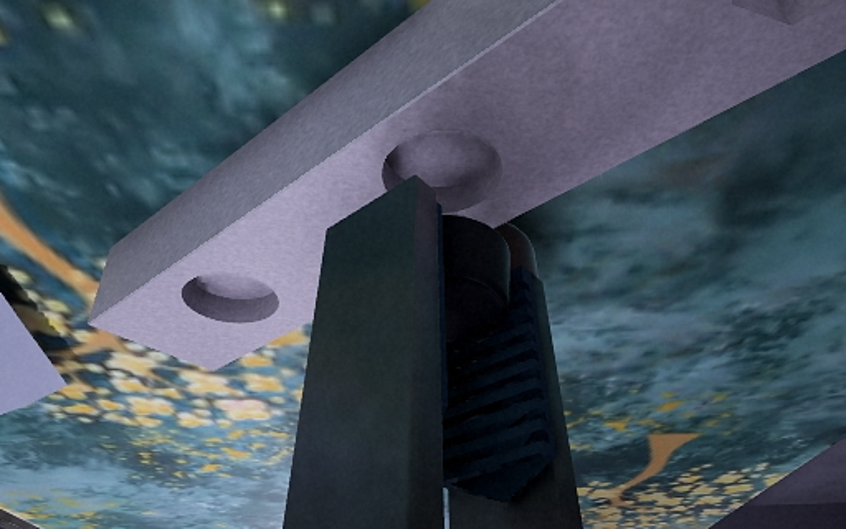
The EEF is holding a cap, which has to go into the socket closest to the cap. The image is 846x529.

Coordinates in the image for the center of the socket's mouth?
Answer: (442, 174)

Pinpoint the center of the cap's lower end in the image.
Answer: (446, 254)

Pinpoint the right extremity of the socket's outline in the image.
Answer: (502, 170)

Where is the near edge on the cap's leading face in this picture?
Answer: (443, 213)

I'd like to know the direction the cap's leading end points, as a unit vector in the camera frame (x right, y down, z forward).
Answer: [0.06, -0.82, 0.58]

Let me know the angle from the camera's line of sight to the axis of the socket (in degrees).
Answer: 47 degrees

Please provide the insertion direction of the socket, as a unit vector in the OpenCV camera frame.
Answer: [-0.03, -0.82, 0.57]

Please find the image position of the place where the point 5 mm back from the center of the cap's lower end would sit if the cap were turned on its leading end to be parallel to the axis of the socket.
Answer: (447, 274)

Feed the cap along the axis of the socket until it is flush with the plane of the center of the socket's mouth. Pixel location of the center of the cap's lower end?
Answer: (441, 181)

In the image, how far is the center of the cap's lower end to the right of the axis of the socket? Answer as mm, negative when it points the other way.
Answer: 0

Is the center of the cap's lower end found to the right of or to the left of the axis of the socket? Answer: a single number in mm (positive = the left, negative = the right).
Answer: 0

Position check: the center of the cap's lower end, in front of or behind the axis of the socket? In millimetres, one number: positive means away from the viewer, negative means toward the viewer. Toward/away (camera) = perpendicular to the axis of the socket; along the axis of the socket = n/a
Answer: 2

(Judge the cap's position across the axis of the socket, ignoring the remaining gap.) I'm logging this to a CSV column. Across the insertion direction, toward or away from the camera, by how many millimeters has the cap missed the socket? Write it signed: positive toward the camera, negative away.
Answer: -2

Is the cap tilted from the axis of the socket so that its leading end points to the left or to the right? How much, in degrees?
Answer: right, 5 degrees

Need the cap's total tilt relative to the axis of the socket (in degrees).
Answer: 5 degrees
